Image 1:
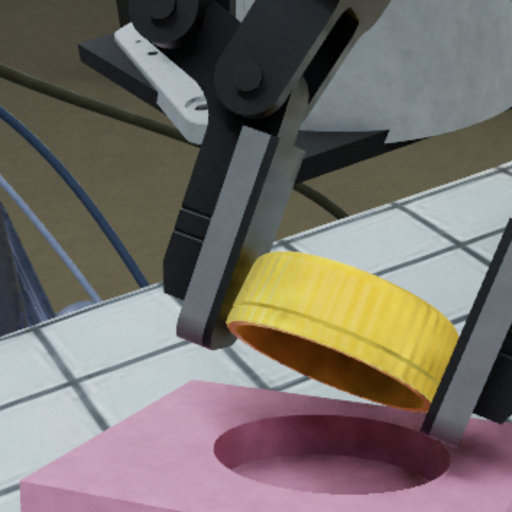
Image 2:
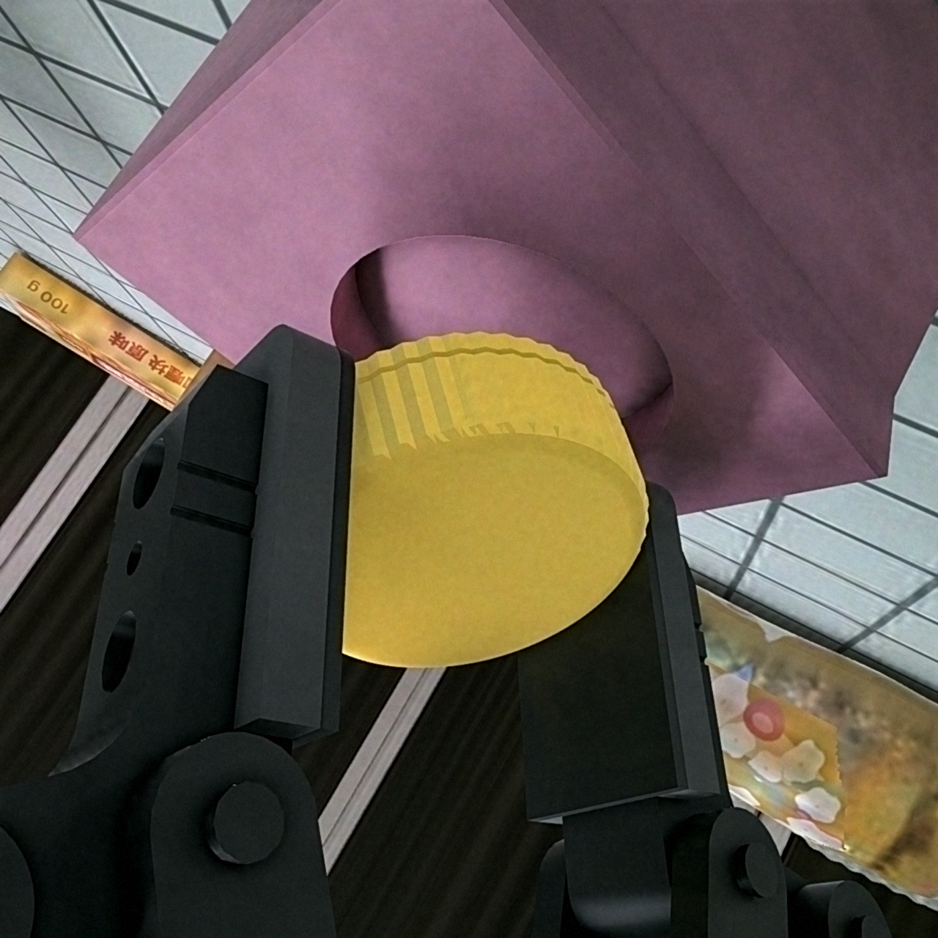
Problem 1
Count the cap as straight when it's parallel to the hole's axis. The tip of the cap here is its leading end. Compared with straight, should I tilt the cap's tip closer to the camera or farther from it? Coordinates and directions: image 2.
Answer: Closer to the camera.
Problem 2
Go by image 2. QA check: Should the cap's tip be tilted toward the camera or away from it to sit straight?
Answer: The tip should be tilted 19° toward the camera.
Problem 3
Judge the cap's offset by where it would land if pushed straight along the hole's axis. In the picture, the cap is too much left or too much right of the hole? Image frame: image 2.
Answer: Too much left
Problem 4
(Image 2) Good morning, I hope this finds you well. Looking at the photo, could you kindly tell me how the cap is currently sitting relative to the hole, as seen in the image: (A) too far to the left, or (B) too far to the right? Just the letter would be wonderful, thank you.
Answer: A
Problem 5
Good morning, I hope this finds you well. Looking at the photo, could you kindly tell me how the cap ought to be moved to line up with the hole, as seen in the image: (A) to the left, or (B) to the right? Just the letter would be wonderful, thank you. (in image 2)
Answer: B
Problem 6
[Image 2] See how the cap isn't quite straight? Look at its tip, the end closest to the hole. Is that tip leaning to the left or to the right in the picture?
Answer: Left
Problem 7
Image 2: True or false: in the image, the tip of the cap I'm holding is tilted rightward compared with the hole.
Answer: False
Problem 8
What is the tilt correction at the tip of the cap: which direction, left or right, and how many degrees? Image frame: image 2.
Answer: Right, 26°
